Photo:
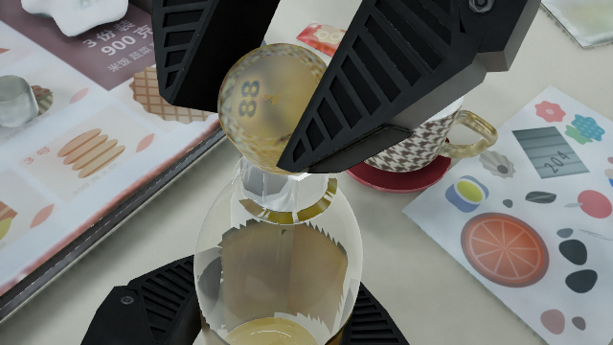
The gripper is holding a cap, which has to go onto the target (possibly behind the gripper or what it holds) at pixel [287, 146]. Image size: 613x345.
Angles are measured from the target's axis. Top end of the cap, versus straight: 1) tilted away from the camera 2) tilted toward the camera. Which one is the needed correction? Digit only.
1

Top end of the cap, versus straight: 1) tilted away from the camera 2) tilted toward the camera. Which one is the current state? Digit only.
2

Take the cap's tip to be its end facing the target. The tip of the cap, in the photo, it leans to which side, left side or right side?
right
